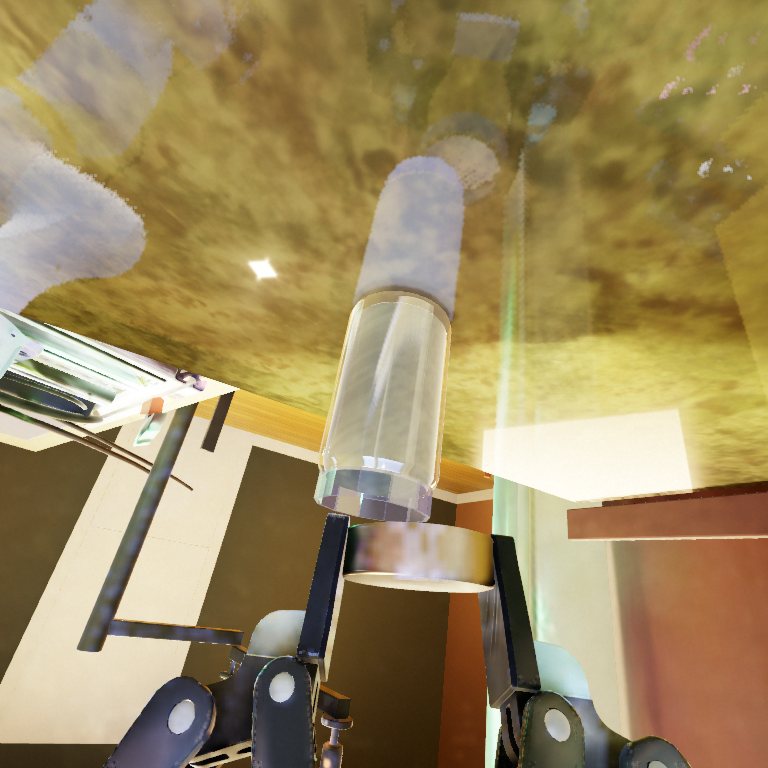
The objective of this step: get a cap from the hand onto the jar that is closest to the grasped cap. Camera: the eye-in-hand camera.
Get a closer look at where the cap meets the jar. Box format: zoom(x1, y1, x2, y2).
zoom(260, 340, 630, 710)
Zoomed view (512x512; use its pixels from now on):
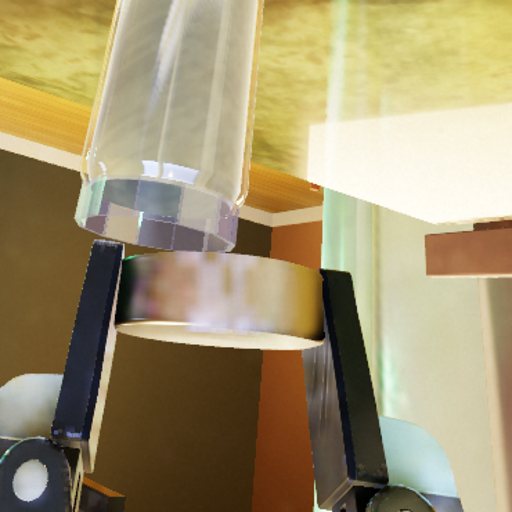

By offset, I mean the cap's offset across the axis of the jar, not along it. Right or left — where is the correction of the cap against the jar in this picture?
Left

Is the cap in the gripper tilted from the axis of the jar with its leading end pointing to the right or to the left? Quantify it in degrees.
4° left

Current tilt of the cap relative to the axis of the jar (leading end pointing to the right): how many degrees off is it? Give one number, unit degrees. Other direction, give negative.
-4

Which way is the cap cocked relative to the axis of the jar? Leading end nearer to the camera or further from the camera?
further

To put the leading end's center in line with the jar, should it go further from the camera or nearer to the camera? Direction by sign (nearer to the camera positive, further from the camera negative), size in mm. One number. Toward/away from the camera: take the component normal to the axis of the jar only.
-7.6

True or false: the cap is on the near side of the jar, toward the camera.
True
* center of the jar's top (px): (154, 236)
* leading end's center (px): (218, 274)
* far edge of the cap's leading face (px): (211, 290)
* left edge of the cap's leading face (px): (116, 266)
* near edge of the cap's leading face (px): (227, 252)
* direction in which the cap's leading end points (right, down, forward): [0.08, -0.86, 0.51]
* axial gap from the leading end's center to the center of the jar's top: 7.1 mm
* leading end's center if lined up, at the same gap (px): (149, 267)
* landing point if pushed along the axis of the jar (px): (222, 241)
